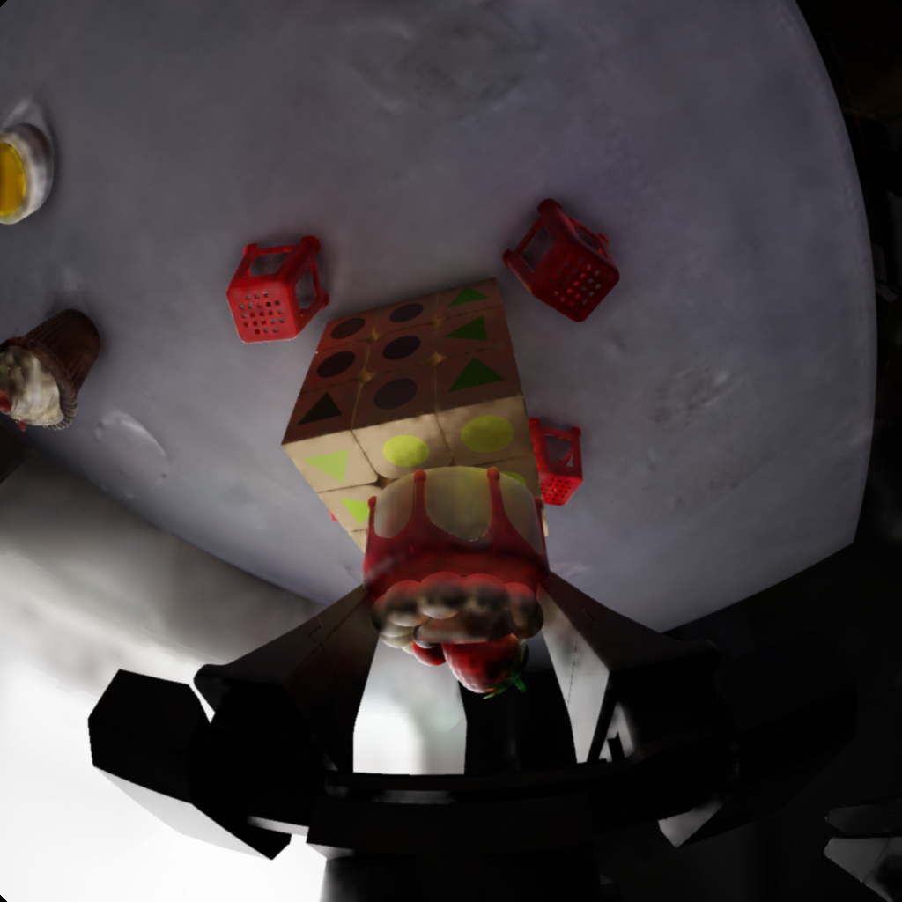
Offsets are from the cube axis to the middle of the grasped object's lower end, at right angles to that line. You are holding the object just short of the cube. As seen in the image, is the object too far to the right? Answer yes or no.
Yes
